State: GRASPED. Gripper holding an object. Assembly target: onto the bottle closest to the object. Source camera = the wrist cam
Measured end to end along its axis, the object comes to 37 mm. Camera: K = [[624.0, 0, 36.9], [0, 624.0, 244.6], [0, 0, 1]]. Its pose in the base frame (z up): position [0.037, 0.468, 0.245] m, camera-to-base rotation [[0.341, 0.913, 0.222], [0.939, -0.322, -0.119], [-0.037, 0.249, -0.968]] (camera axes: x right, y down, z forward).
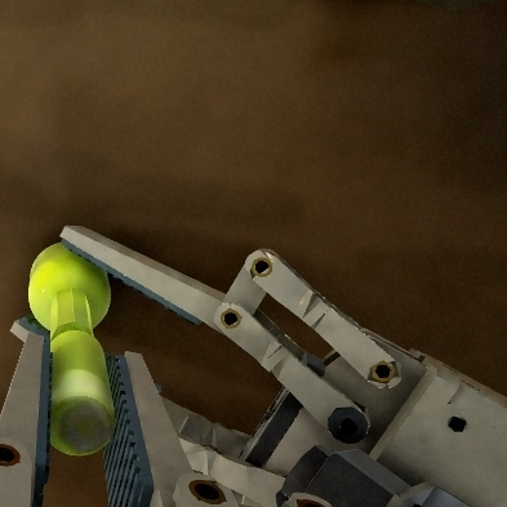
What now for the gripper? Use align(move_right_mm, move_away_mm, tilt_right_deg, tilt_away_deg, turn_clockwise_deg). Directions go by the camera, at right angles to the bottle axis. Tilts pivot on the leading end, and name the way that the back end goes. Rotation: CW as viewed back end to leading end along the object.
align(-0.5, -3.1, 0, -1, 0)
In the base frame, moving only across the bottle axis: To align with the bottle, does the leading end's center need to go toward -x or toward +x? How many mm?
-x, 3 mm
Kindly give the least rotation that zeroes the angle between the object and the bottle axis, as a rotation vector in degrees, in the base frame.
[0, -1, 0]
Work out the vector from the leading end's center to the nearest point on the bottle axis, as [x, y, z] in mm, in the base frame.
[-3.1, 0.4, 0.0]
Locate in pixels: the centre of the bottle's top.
[72, 342]
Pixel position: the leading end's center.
[74, 356]
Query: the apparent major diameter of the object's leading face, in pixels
58 px
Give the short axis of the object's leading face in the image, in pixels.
53 px
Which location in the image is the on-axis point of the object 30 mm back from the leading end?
[78, 410]
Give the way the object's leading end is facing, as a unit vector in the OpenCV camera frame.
[0.03, -0.26, 0.96]
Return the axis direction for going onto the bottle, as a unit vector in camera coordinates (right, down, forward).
[0.04, -0.25, 0.97]
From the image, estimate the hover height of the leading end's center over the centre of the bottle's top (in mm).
3 mm
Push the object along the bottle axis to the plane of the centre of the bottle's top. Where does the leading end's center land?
[74, 352]
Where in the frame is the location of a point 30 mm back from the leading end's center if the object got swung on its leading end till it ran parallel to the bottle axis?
[77, 408]
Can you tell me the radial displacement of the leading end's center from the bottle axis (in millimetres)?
3 mm
